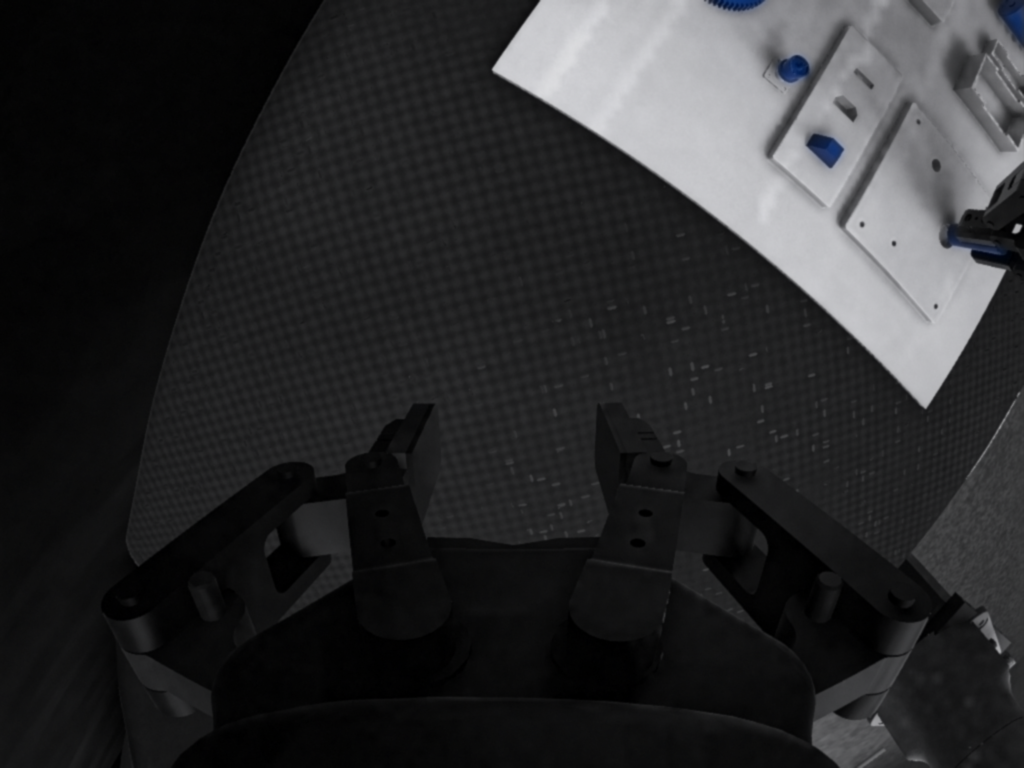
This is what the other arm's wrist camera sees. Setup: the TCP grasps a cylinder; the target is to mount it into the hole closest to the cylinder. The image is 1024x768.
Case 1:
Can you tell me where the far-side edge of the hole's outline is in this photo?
[955, 237]
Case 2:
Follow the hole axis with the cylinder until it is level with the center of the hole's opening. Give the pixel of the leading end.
[950, 233]
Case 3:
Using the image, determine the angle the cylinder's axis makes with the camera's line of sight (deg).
45
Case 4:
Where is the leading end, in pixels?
[954, 234]
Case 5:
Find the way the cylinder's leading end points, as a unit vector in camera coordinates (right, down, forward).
[0.03, -0.32, 0.95]
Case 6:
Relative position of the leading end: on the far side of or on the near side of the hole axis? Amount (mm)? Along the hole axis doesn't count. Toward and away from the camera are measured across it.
3.5 mm to the far side
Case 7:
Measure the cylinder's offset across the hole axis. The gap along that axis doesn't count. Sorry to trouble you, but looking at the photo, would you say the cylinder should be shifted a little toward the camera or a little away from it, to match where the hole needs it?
toward
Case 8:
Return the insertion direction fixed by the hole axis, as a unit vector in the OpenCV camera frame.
[0.02, -0.32, 0.95]
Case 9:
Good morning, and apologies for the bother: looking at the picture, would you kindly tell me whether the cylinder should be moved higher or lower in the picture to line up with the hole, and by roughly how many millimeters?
Lower, by 1.9 mm
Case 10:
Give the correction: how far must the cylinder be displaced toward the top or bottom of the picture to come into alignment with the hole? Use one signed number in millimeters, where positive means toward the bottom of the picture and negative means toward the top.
+1.9 mm
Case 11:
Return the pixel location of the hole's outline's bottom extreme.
[946, 248]
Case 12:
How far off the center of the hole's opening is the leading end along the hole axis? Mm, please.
4.0 mm
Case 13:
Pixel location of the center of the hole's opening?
[947, 236]
